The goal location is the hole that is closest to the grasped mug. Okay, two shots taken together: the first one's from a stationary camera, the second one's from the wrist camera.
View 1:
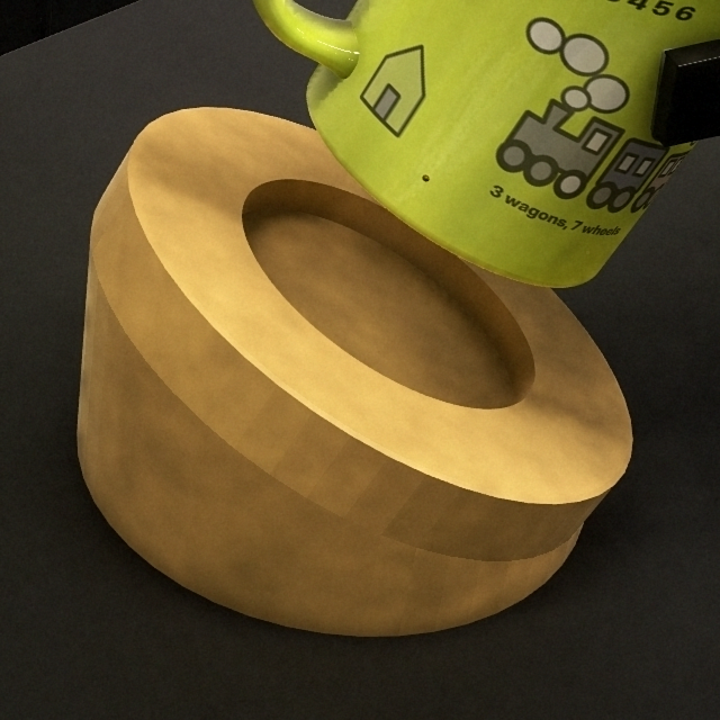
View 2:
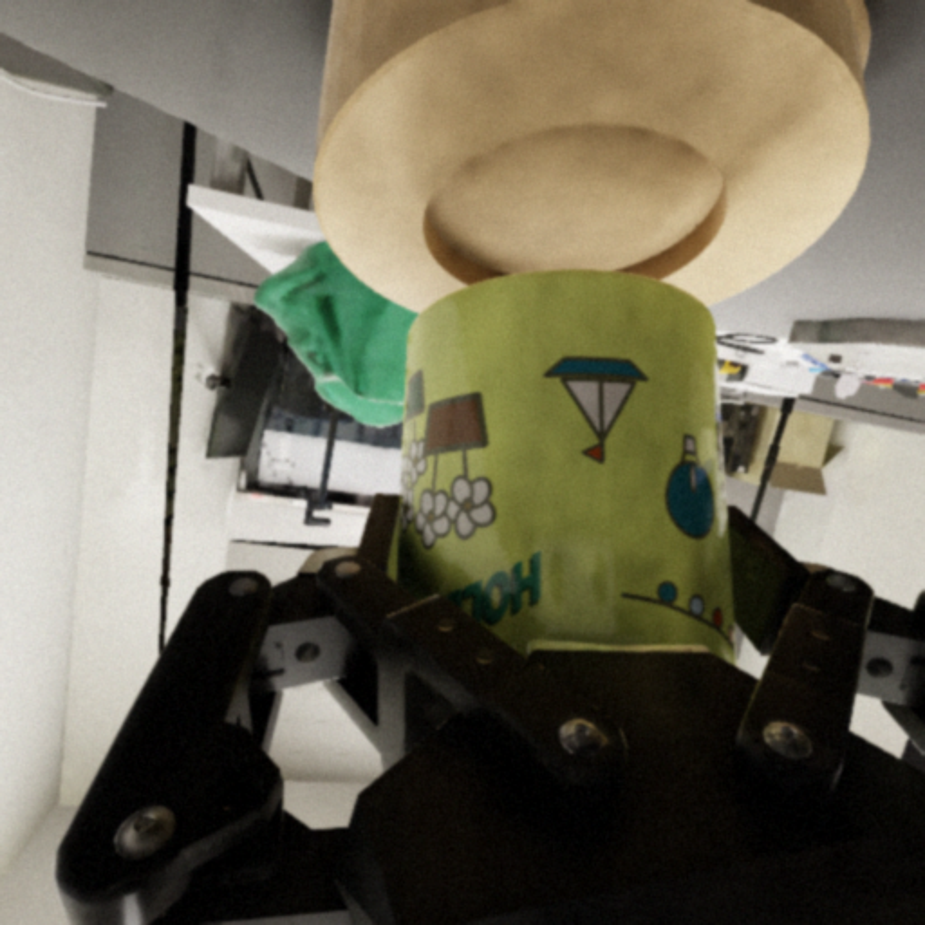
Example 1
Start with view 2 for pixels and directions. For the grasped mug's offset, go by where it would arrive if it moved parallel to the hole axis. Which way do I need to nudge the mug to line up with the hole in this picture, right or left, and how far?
Right, 4.1 mm
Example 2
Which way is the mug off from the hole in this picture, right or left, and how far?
Left, 4.1 mm
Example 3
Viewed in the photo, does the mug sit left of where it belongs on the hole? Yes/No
Yes
